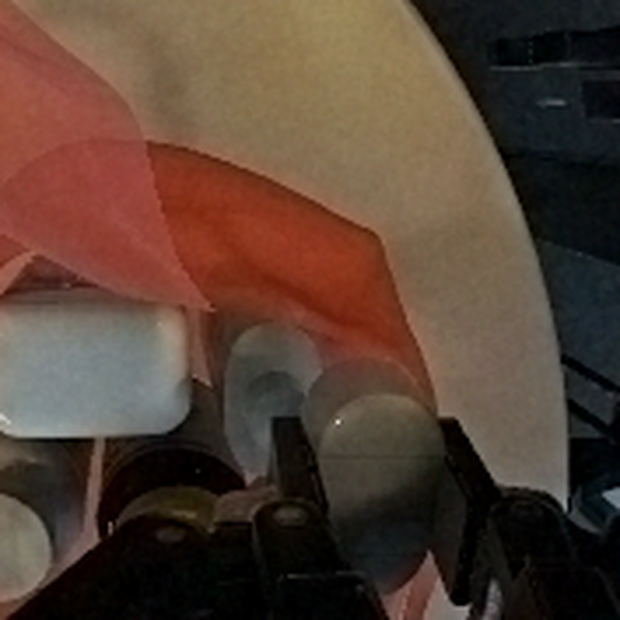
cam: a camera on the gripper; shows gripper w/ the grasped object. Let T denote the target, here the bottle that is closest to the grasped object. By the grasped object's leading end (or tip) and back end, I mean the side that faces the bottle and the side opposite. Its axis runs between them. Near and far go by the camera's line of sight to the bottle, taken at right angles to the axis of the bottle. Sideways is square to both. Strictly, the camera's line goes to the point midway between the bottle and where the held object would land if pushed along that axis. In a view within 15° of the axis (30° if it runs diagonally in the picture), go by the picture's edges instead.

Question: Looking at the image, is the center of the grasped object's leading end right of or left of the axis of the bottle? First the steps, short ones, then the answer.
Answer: Leading end at [357, 457], bottle at [282, 421]
Gap along the axis ≈ 42.4 mm
Pushed straight on, it lands at [318, 391]
Its miss has a component of 44.7 px right
Scale that way ≈ 3.87 px/mm
Offset = 44.7 / 3.87 = 11.6 mm
=> Right
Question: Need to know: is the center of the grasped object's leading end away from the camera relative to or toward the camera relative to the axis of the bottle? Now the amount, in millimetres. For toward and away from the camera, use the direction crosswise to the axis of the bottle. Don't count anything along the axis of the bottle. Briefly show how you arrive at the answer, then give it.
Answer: Leading end at [357, 457], bottle at [282, 421]
Gap along the axis ≈ 42.4 mm
Pushed straight on, it lands at [318, 391]
Its miss has a component of 10.1 px toward the camera
Scale that way ≈ 3.56 px/mm
Offset = 10.1 / 3.56 = 2.8 mm
=> Toward, 2.8 mm
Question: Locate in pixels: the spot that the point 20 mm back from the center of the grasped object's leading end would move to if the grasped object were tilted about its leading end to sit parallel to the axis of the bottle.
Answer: [382, 500]
